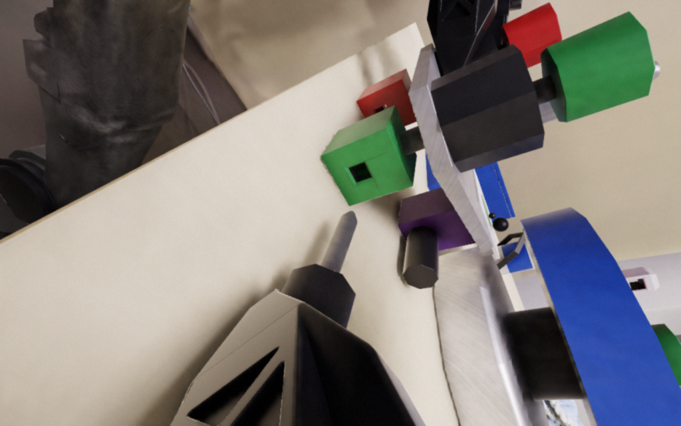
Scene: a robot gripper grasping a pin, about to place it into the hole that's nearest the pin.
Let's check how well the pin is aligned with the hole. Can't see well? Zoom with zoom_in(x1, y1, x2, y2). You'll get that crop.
zoom_in(250, 130, 430, 310)
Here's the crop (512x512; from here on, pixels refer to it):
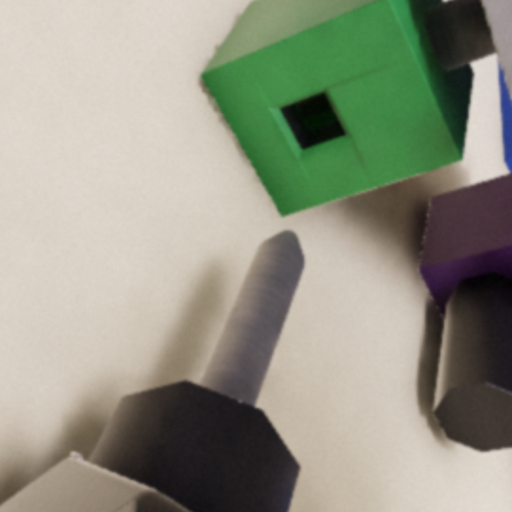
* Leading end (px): (289, 236)
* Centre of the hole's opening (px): (311, 123)
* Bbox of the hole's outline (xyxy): [277, 92, 346, 153]
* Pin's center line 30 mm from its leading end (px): (200, 459)
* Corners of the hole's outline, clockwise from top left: (277, 111), (322, 92), (346, 136), (301, 153)
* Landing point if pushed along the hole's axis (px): (330, 132)
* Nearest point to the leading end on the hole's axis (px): (266, 226)
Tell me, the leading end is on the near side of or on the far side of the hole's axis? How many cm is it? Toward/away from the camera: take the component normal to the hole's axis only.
0.0 cm
